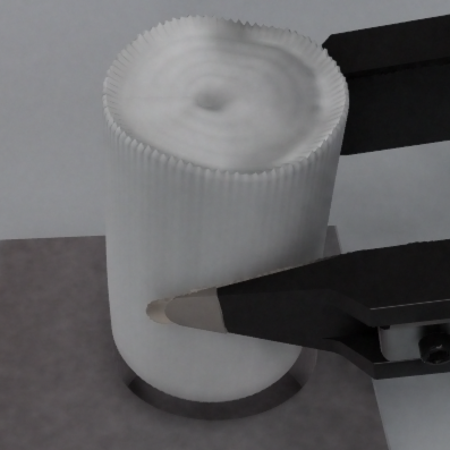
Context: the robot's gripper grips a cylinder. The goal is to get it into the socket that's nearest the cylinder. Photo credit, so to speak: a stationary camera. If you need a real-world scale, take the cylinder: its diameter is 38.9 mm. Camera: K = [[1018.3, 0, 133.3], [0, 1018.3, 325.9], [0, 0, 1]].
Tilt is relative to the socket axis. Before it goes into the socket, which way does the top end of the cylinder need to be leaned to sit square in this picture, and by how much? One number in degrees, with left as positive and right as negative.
3°
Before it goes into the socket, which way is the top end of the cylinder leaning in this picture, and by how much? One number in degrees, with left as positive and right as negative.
-3°
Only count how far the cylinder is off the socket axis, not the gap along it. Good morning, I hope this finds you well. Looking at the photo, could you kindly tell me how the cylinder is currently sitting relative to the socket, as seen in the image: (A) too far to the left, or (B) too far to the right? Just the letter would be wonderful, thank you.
A
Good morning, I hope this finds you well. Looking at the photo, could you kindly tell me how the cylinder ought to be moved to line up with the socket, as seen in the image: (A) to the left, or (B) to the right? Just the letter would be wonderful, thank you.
B
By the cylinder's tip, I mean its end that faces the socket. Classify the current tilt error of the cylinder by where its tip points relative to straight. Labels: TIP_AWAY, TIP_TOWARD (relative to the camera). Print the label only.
TIP_AWAY
